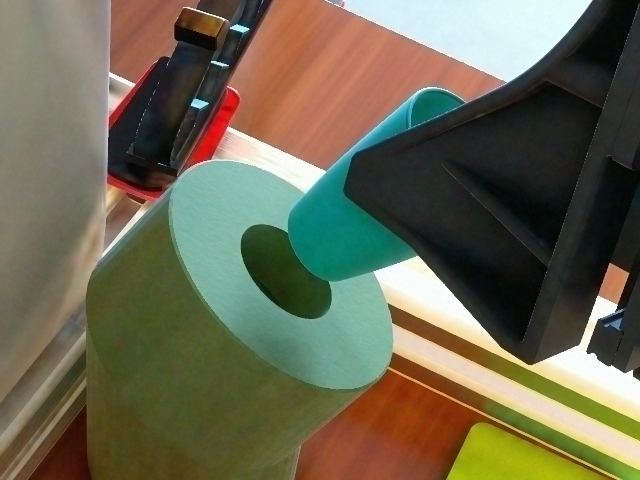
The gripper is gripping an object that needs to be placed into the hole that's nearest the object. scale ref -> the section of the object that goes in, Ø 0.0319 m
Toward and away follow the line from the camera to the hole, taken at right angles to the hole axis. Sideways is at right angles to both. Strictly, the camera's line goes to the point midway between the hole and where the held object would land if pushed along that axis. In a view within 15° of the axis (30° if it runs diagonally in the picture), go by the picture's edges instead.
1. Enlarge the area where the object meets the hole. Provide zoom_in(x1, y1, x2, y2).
zoom_in(160, 160, 380, 380)
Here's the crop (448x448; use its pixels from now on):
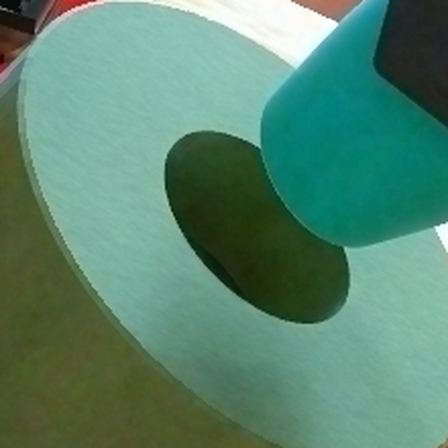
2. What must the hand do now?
Swing the object's back end 9° toward the top of the picture and 6° further from the camera, pivoting on its leading end. Shift the object 1 mm nearer to the camera. Then guide it straight in.
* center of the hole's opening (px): (258, 225)
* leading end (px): (322, 168)
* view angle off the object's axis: 53°
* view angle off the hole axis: 57°
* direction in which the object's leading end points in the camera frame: [-0.68, 0.42, 0.60]
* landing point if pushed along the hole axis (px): (261, 225)
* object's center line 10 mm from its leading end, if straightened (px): (368, 125)
